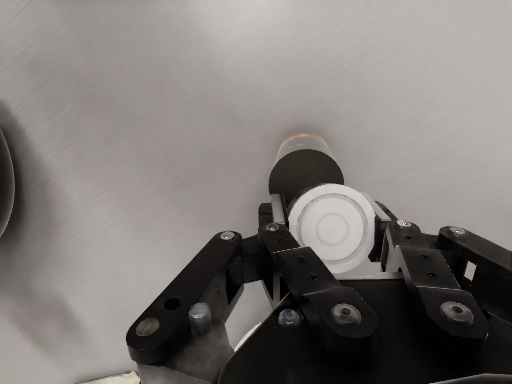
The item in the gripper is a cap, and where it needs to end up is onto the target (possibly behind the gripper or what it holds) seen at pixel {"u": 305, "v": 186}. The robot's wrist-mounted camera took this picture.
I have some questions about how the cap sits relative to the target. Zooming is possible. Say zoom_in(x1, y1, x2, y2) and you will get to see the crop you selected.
zoom_in(240, 140, 450, 350)
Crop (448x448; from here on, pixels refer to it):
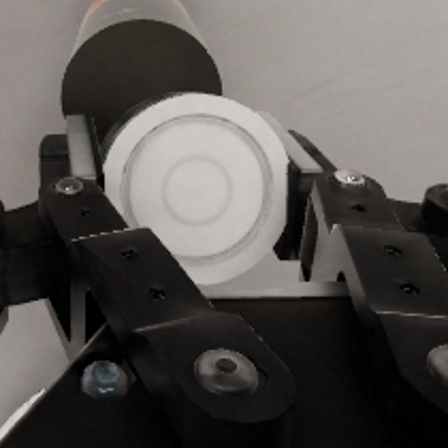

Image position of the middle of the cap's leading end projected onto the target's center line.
[141, 124]

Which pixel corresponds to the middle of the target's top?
[140, 98]

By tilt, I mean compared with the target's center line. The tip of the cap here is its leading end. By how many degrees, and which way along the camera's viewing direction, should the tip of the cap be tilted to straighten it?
12° toward the camera

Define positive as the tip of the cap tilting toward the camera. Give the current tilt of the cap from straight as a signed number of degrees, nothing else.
-12

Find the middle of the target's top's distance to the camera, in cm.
16.7 cm

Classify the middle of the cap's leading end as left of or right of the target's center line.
right

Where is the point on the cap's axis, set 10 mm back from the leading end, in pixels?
[193, 188]

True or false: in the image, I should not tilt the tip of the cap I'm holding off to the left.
True

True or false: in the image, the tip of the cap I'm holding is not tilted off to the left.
False

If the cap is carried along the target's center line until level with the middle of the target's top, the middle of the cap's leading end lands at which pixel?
[175, 148]

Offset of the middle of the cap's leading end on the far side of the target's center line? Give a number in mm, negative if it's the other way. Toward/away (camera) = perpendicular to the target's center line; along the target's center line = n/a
14.6

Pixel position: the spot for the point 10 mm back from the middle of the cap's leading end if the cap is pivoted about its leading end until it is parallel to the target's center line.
[185, 199]

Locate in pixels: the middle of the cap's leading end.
[181, 180]

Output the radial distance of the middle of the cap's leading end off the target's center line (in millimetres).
16.2
